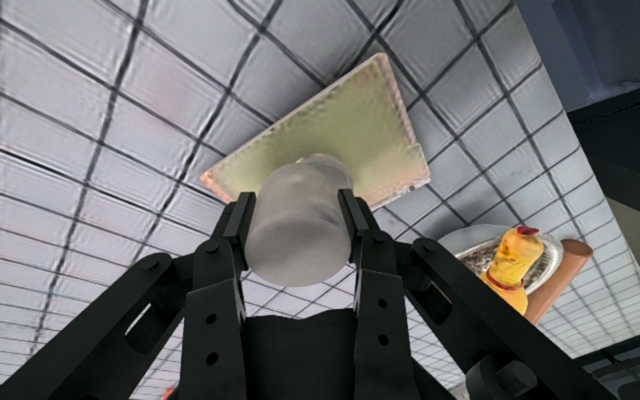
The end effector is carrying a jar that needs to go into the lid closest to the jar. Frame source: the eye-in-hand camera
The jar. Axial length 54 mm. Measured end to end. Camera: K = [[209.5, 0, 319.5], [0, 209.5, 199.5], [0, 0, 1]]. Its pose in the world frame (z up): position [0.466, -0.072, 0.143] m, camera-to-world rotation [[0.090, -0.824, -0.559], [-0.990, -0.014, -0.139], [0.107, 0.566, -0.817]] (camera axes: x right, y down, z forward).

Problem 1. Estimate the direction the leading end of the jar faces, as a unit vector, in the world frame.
[0.00, 0.00, -1.00]
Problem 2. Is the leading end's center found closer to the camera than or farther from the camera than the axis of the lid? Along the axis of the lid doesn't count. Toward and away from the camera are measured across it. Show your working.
Leading end at (297, 192), lid at (319, 193)
Gap along the axis ≈ 2.3 mm
Pushed straight in, it lands at (297, 190)
Its miss has a component of 5.1 px closer to the camera
Scale that way ≈ 1.26 px/mm
Offset = 5.1 / 1.26 = 4.0 mm
Final answer: closer
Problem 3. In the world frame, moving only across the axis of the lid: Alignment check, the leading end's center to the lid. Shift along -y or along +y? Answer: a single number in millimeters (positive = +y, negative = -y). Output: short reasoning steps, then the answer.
Move right ≈ 14.7 mm, along [0.16, -0.99, 0.00]
Move farther from the camera ≈ 4.0 mm, along [-0.99, -0.16, 0.00]
y: 14.7 × -0.99 + 4.0 × -0.16 = -15.2 mm
Final answer: -15.2
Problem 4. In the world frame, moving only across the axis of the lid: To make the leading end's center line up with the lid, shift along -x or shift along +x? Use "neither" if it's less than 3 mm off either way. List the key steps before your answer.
Move right ≈ 14.7 mm, along [0.16, -0.99, 0.00]
Move farther from the camera ≈ 4.0 mm, along [-0.99, -0.16, 0.00]
x: 14.7 × 0.16 + 4.0 × -0.99 = -1.6 mm
Final answer: neither
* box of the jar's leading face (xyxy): [264, 163, 329, 217]
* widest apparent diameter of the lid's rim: 63 px
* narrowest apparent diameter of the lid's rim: 53 px
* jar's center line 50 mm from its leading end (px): (299, 251)
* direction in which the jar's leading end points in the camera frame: [-0.10, -0.56, 0.82]
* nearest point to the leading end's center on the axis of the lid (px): (320, 195)
